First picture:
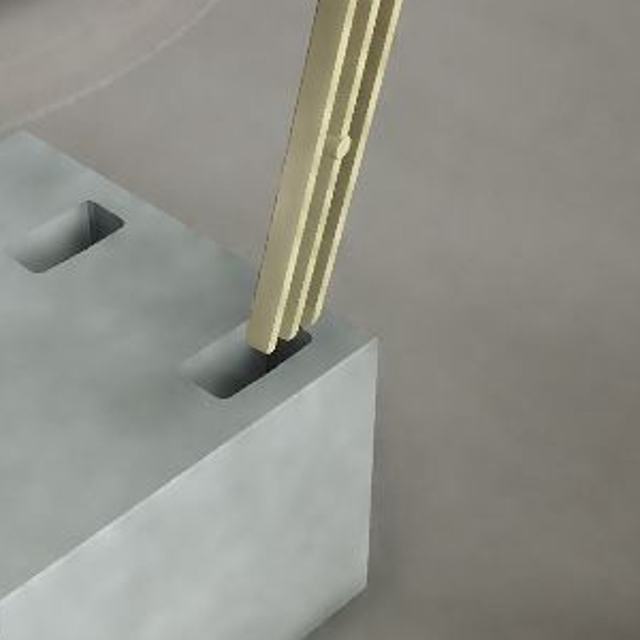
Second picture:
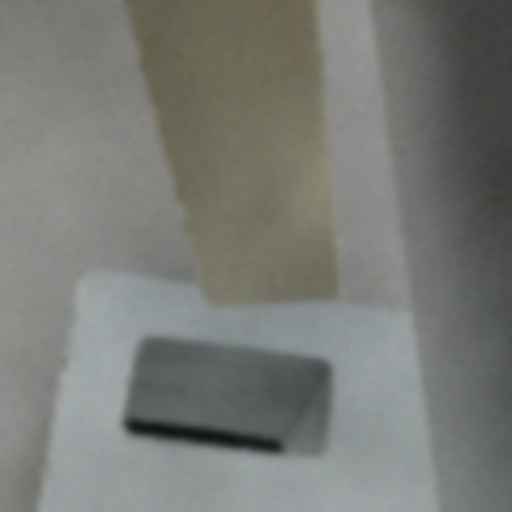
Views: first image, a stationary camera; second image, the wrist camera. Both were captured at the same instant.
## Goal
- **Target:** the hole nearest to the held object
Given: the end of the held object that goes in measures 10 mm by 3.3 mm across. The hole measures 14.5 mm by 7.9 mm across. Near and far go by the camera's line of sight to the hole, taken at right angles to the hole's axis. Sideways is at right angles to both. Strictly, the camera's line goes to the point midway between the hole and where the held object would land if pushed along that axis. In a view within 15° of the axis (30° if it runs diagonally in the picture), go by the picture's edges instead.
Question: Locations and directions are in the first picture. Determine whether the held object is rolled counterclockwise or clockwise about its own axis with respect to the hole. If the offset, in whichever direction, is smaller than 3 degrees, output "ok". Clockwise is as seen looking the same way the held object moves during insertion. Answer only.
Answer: counterclockwise
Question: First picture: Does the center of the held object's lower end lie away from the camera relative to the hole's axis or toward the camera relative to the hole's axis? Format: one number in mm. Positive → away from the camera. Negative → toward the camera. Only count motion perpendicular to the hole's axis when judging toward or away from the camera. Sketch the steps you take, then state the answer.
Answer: The first picture: leading end at (281, 333), hole at (246, 353)
The second picture: leading end at (273, 283), hole at (230, 395)
Let g be the gap along the axis, d the offset away from the first picture's camera, and s the offset to the right in the first picture
s ≈ 3.7 mm
In the first picture it looks 2.0 mm out along the axis: 0.75 g + 0.66 d - 0.01 s = 2.0
In the second picture it looks 8.5 mm out along the axis: 0.27 g - 0.85 d + 0.46 s = 8.5
Solving: g = 7.6 mm, d = -5.6 mm
Answer: -5.6
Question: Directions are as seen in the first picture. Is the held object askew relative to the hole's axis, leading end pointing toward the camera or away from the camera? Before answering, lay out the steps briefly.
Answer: If it were straight, the held object would be seen about 50° from end-on
It's seen about 56° from end-on
Its top leans 56 - 50 = 6° away from the camera, so its leading end points toward the camera
Answer: toward
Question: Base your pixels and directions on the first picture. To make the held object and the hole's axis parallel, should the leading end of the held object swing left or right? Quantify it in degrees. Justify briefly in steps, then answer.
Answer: Leading end at (281, 333)
30 mm back along its center line: (347, 67)
If it were straight, that would be at (279, 76)
The difference has a component of 68.9 px right
At about 11.23 px/mm, that's 68.9 / 11.23 = 6.1 mm
Its top leans asin(6.1 / 30) = 12° that way, so its leading end points left
Answer: right, 12 degrees
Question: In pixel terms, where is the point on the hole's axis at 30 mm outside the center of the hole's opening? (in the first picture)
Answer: (240, 116)
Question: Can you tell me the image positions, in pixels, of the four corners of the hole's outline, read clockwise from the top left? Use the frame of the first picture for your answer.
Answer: (172, 368), (267, 306), (318, 338), (223, 403)
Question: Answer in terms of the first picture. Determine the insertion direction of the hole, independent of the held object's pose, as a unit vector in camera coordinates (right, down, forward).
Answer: [0.07, 0.77, 0.63]
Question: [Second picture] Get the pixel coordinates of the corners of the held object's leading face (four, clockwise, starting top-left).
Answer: (204, 268), (342, 259), (344, 299), (204, 307)
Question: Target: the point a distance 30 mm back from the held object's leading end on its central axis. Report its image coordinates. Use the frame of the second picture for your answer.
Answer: (238, 85)
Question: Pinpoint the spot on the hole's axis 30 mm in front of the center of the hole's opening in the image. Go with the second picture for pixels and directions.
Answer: (286, 275)
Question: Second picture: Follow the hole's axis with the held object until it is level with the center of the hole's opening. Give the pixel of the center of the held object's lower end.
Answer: (260, 313)
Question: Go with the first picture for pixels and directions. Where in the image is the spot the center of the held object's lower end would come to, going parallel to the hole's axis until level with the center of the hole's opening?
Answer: (281, 388)
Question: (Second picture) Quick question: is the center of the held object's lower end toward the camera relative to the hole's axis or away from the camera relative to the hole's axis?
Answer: away
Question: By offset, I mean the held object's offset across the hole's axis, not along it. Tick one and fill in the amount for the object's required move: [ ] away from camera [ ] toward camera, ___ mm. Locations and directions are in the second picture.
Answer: Toward camera, 6.8 mm
